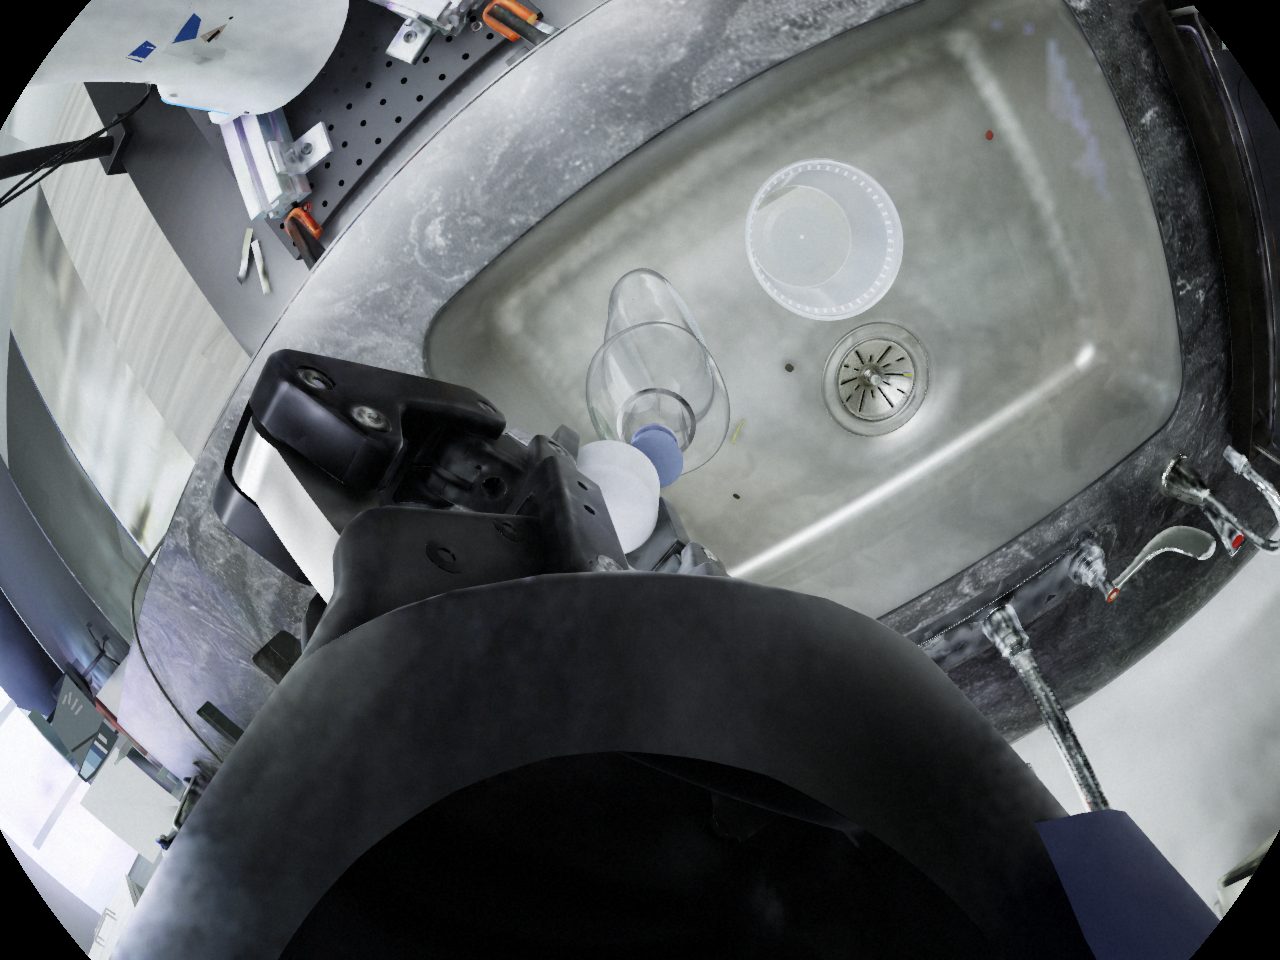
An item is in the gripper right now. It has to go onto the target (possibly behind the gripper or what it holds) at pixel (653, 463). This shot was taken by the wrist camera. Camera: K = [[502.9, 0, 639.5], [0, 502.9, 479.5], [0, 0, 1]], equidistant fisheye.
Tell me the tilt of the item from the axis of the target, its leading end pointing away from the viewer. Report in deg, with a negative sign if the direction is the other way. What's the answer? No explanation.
1
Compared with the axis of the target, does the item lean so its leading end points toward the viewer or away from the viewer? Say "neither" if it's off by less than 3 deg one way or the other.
neither
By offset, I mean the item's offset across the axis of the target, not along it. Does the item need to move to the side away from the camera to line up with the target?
No
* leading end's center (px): x=609, y=486
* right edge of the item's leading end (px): x=659, y=493
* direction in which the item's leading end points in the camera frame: [0.06, -0.46, 0.89]
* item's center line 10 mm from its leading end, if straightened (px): x=606, y=502
